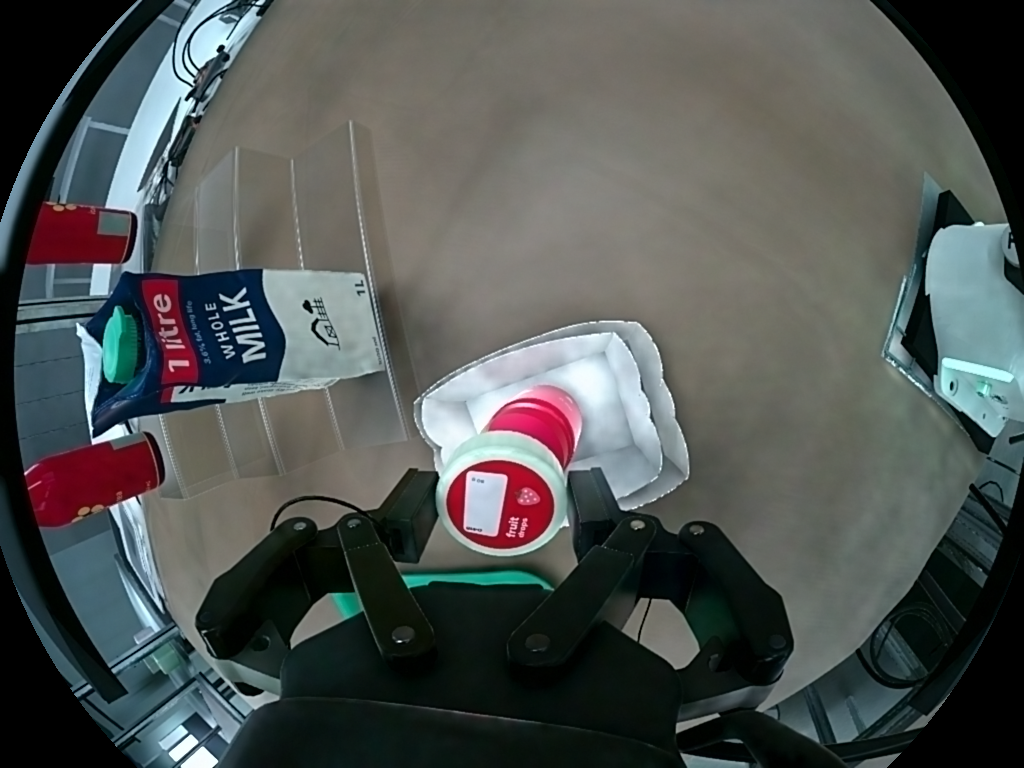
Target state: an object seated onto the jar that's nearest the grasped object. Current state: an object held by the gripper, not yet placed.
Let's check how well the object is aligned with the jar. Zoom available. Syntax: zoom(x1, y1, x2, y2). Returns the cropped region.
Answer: zoom(390, 370, 610, 590)
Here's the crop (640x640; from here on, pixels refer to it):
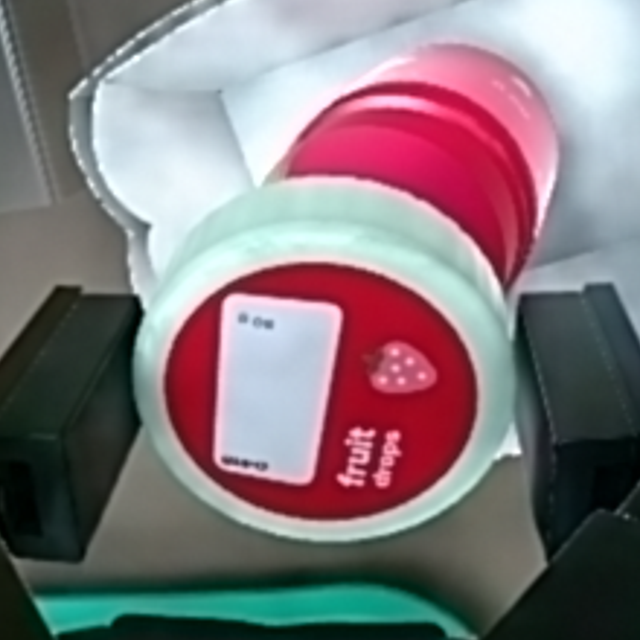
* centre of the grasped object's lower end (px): (329, 339)
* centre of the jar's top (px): (372, 256)
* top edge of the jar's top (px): (372, 124)
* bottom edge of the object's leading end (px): (331, 479)
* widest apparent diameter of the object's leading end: 354 px
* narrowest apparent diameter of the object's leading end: 301 px
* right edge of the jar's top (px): (507, 267)
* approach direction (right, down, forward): [0.25, -0.15, 0.96]
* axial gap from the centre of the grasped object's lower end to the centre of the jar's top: 26.2 mm
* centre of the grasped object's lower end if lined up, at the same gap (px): (331, 313)
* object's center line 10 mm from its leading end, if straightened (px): (310, 366)
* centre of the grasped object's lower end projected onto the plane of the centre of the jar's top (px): (370, 280)
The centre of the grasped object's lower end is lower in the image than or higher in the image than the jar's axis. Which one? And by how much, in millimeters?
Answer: 4.5 mm lower
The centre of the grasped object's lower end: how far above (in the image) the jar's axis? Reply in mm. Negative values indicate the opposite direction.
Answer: -4.5
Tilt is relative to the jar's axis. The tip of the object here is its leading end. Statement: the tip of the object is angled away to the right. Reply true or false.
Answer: false
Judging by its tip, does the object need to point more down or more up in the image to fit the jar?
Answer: down
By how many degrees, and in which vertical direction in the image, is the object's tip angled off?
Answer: 6° up
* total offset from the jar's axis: 4.5 mm
